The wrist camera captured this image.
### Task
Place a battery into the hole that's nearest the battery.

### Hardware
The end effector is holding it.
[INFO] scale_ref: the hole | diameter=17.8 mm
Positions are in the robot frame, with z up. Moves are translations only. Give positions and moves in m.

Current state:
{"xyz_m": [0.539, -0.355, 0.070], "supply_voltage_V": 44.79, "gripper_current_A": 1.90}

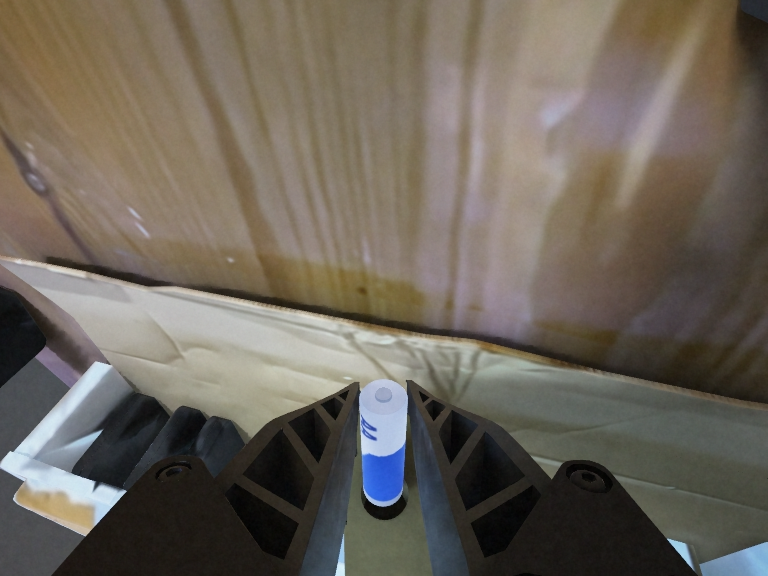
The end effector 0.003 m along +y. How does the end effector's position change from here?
[0.000, 0.003, 0.000]

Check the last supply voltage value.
44.79 V
